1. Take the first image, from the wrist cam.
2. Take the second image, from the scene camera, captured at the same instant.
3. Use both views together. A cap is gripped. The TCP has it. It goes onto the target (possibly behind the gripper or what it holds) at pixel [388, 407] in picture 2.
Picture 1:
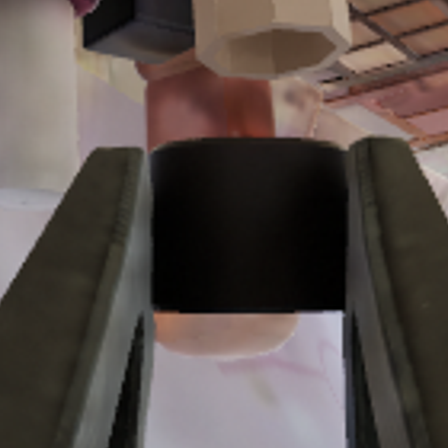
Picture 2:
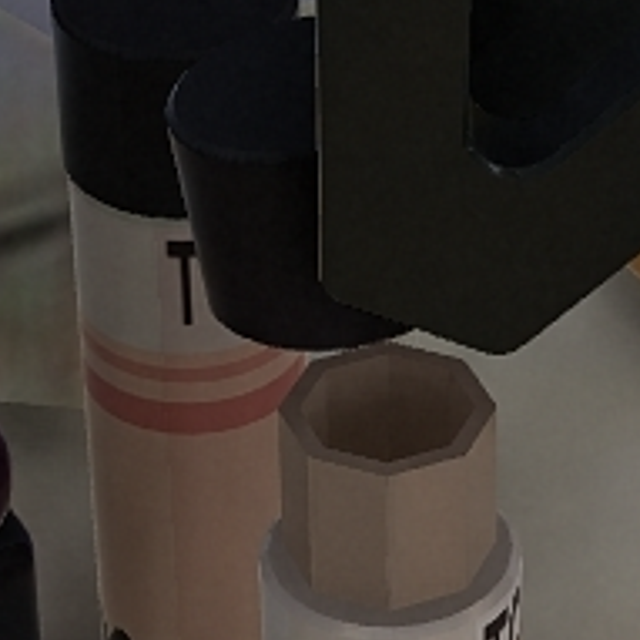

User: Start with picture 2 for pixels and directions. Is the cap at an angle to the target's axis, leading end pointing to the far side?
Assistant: No

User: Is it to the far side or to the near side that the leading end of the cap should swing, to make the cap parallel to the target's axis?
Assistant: Far side

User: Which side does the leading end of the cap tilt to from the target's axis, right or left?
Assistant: Right

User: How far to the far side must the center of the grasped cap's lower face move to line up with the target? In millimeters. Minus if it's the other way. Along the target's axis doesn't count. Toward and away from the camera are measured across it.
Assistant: -3.2

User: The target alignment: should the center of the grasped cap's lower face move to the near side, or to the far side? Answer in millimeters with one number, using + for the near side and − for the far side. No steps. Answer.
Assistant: 3.2
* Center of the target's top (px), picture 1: (274, 53)
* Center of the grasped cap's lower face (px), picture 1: (249, 150)
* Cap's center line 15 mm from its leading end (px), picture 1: (249, 302)
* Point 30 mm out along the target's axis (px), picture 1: (301, 357)
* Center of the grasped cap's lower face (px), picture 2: (348, 278)
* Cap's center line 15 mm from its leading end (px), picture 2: (309, 93)
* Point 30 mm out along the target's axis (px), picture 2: (381, 49)
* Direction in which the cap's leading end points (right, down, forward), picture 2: [0.13, 0.83, 0.54]
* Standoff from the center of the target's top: 9.0 mm
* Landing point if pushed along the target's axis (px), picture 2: (351, 379)
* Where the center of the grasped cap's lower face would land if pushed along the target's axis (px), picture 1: (242, 65)
